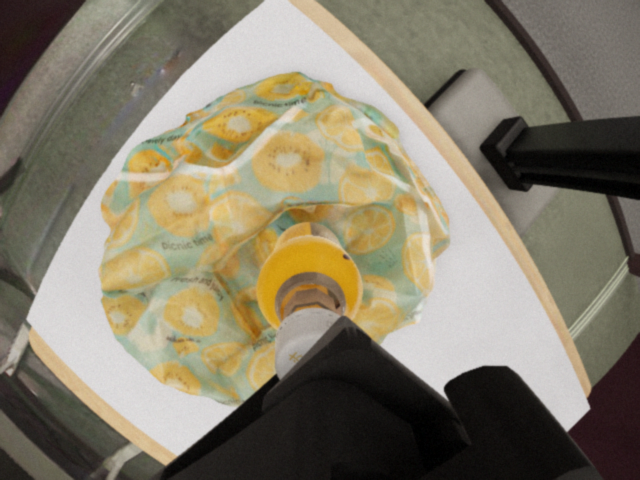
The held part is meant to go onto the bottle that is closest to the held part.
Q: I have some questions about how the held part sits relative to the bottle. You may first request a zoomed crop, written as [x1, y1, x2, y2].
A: [240, 270, 370, 400]
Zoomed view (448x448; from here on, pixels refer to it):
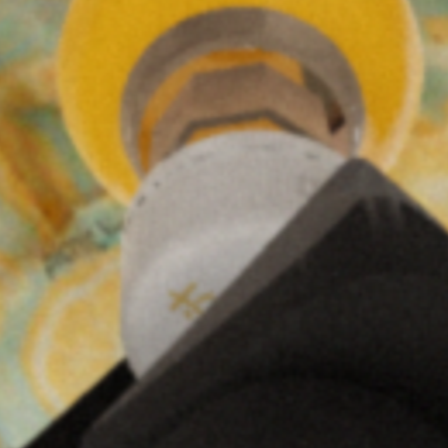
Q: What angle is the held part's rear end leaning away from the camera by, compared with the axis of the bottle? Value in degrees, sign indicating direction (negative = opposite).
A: 3
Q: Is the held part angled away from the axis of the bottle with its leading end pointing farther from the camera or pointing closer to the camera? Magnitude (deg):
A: 3° closer
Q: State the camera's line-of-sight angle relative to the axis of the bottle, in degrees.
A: 28
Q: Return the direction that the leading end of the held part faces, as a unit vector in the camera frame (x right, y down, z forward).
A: [-0.07, -0.27, 0.96]
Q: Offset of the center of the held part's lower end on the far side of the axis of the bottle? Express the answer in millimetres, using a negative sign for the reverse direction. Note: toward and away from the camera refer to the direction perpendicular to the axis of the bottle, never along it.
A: 0
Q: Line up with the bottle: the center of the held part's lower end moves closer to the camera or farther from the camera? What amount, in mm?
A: 0 mm
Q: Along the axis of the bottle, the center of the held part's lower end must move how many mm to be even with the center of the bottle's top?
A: 11 mm
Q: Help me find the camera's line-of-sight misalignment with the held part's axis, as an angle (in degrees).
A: 34
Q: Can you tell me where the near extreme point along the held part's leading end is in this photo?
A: (247, 128)
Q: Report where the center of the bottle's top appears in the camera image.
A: (246, 198)
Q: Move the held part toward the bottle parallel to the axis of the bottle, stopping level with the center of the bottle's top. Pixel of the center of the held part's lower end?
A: (250, 200)
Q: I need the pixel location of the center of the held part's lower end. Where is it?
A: (252, 241)
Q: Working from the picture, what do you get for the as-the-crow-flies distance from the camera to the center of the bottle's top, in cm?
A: 14.2 cm
